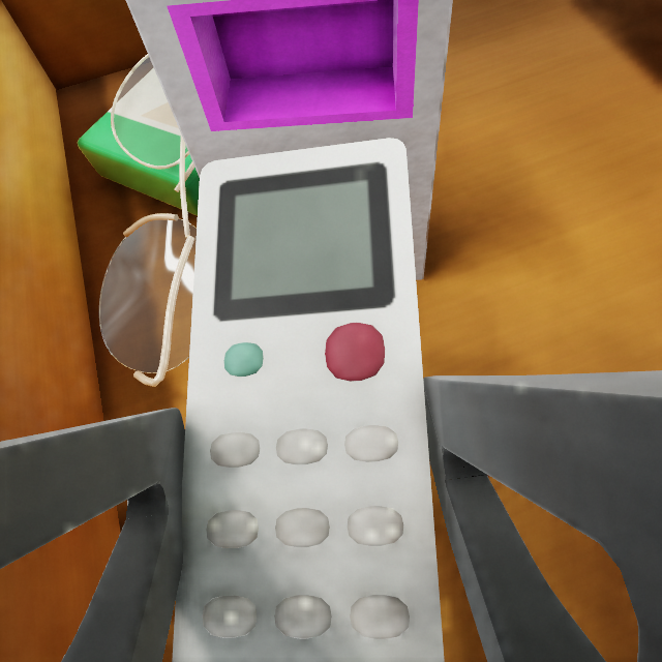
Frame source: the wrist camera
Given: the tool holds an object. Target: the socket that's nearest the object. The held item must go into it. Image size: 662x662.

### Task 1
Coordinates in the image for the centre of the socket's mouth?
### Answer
(301, 67)
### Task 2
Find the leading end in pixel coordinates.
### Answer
(312, 184)
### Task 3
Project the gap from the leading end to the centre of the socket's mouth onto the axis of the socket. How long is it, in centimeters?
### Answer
3.28 cm
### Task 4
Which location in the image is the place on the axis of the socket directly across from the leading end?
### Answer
(296, 170)
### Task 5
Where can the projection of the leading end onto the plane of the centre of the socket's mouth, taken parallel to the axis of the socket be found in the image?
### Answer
(315, 82)
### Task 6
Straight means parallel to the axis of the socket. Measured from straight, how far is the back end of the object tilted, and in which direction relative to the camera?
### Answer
9°, away from the camera
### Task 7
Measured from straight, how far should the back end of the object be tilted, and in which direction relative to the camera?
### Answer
9°, toward the camera
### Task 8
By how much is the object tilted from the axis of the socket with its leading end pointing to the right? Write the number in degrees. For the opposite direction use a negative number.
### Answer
-2
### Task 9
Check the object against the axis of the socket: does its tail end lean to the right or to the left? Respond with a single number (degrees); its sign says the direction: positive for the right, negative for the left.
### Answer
2
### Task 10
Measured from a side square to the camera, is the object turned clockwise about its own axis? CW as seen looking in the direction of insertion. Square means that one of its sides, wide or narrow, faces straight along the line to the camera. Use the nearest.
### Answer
no
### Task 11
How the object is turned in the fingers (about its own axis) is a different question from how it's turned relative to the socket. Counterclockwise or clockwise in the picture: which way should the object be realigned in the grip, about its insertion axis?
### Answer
clockwise
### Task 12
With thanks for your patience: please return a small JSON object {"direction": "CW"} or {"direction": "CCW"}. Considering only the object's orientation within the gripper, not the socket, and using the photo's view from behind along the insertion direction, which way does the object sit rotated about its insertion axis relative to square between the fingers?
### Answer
{"direction": "CCW"}
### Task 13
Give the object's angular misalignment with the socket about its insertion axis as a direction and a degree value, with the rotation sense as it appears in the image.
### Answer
anticlockwise 5 deg
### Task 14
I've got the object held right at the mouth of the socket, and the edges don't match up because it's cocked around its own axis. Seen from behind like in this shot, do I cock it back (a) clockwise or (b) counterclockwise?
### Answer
a
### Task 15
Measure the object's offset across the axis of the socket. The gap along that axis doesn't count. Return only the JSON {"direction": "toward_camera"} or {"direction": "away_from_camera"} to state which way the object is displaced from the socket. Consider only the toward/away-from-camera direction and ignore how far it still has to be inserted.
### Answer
{"direction": "away_from_camera"}
